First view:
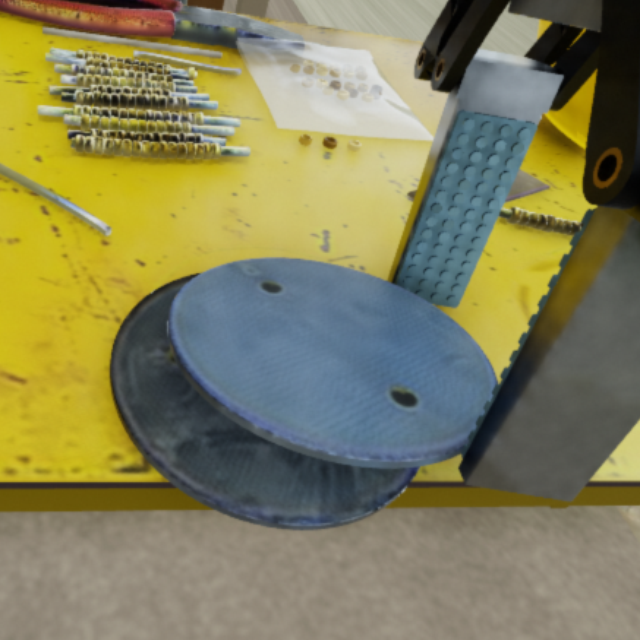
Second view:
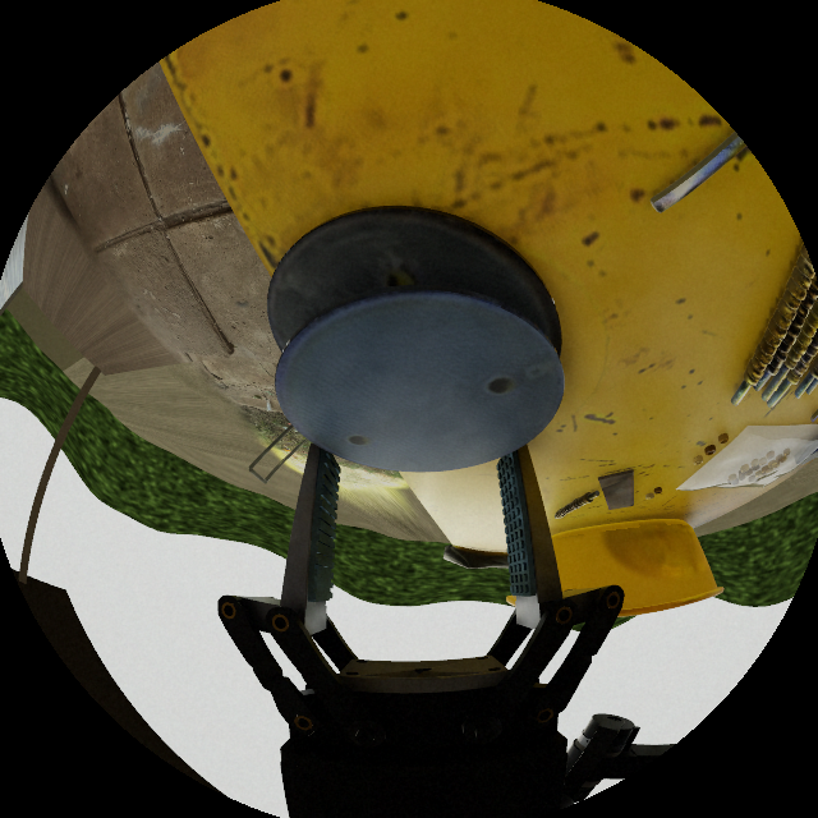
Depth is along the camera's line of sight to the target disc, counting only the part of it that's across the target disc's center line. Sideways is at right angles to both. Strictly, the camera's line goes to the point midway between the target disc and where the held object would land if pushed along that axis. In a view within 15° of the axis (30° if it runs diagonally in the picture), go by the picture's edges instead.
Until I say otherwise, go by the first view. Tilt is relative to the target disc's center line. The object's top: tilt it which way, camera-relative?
Toward the camera.
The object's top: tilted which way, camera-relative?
Away from the camera.
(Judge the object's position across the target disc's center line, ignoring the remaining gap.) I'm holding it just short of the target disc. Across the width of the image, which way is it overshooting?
To the right.
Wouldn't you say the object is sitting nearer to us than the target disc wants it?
No
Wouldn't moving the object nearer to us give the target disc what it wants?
Yes
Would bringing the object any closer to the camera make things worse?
No
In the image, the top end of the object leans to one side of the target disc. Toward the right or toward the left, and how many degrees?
Toward the left, 6°
